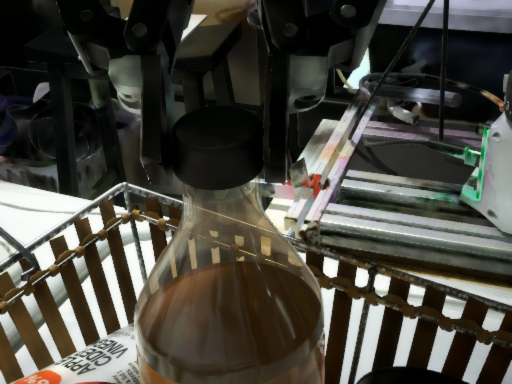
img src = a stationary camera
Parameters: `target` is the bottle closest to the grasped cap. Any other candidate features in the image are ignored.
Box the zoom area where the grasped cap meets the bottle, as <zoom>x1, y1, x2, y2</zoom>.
<zoom>160, 110, 310, 260</zoom>
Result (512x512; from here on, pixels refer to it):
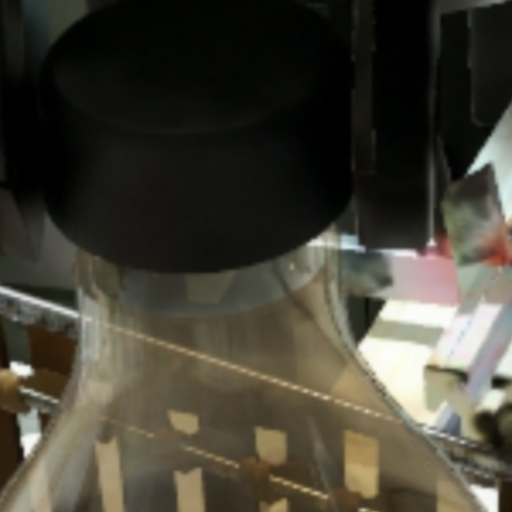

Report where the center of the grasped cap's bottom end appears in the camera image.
[201, 183]

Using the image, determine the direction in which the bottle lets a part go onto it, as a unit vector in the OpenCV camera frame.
[0.05, 0.85, 0.52]

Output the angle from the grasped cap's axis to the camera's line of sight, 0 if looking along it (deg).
56°

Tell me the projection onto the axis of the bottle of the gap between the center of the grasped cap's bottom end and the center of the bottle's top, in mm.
7.4 mm

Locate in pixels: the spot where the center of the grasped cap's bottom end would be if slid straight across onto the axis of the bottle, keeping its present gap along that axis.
[202, 186]

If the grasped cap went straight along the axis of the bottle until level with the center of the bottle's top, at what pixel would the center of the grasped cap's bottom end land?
[207, 249]

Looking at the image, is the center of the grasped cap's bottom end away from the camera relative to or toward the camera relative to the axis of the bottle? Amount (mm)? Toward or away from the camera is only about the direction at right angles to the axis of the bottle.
away, 0.6 mm

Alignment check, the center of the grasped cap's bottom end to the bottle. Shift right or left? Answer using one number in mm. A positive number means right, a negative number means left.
0.1

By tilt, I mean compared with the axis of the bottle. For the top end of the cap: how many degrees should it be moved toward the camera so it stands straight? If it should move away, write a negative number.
-5°

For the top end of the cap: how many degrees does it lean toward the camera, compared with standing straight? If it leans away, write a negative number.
+5°
